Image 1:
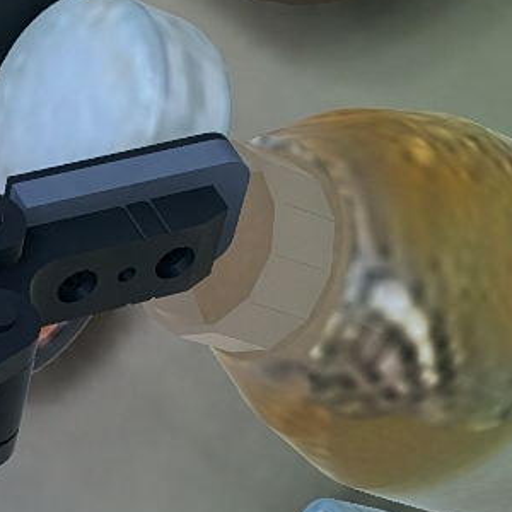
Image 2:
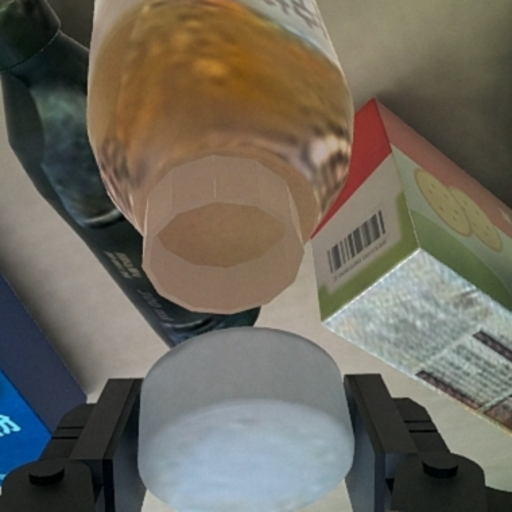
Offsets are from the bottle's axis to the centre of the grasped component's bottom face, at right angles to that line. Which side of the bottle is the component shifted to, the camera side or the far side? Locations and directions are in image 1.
The camera side, 4.1 mm.
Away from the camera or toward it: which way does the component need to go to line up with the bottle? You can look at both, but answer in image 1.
away
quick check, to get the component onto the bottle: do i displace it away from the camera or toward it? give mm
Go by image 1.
away from the camera, 4.1 mm
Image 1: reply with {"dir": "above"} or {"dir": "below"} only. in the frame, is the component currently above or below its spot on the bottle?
{"dir": "above"}
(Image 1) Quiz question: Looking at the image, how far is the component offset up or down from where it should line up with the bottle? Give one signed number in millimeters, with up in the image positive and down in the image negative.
+12.0 mm
